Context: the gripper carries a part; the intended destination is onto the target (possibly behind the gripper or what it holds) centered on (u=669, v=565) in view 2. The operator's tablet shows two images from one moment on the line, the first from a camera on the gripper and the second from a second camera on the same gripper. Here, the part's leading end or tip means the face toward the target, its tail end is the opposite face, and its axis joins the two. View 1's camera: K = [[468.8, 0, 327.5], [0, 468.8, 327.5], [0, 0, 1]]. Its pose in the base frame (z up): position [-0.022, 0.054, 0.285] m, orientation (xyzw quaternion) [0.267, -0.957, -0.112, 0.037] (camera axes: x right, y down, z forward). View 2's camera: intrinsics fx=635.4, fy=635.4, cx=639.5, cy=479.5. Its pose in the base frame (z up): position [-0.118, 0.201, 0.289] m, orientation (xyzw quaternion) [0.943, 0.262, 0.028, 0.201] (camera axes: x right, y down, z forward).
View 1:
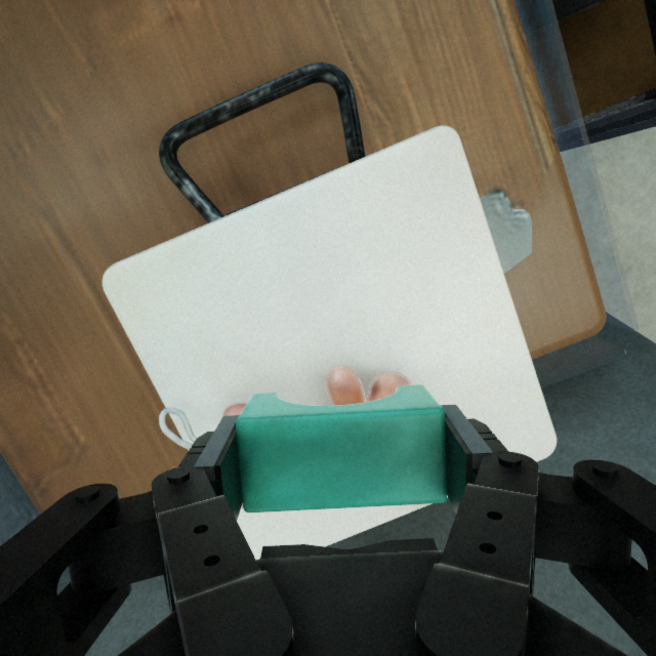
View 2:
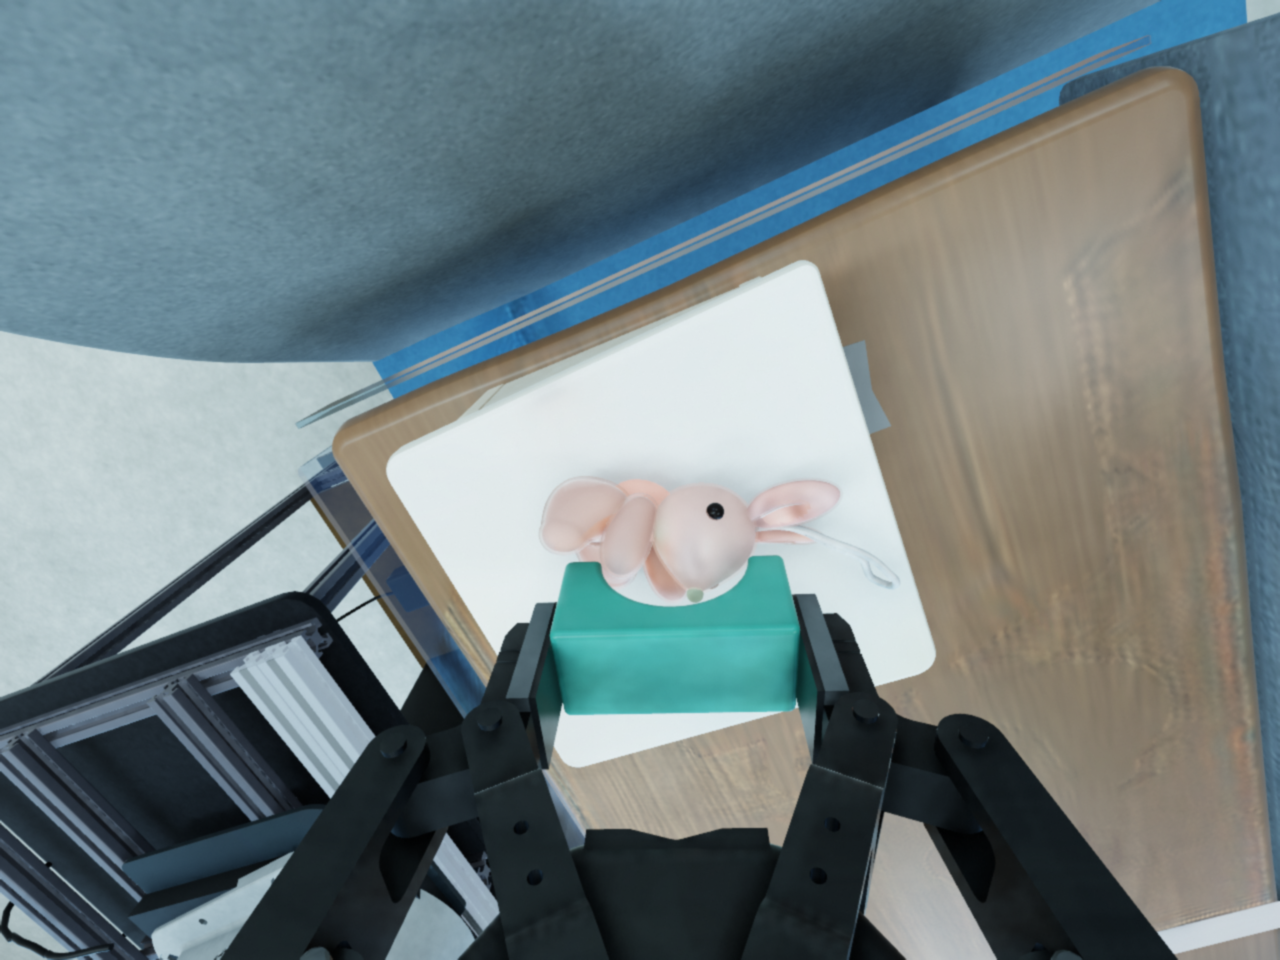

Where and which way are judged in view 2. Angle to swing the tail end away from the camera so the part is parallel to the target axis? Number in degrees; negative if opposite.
-7

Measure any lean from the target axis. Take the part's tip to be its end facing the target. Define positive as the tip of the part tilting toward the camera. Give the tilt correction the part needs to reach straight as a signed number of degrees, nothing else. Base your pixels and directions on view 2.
-7

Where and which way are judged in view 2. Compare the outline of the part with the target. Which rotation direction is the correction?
Counterclockwise

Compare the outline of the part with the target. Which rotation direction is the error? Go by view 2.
Clockwise

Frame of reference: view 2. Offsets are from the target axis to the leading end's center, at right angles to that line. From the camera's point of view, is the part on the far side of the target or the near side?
The near side

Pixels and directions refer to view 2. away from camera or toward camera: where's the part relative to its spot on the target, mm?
toward camera, 9 mm

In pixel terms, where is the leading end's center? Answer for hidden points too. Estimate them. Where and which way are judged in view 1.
(339,428)

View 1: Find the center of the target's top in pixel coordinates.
(342,373)

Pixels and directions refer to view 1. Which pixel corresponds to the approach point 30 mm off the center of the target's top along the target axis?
(345,401)

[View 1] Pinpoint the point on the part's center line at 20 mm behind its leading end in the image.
(341,450)

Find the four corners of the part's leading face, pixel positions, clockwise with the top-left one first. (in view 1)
(251,392), (424,383), (426,463), (257,472)

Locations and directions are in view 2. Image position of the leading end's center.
(675,596)

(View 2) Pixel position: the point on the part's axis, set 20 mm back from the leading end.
(675,646)

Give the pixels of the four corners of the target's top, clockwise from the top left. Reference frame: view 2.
(366,450), (815,259), (942,670), (569,774)

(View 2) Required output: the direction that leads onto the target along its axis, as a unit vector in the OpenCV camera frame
[0.05, -0.39, 0.92]

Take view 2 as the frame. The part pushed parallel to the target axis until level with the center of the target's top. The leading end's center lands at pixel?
(675,542)

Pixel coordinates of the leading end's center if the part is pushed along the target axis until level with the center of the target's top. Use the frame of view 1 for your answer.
(337,394)
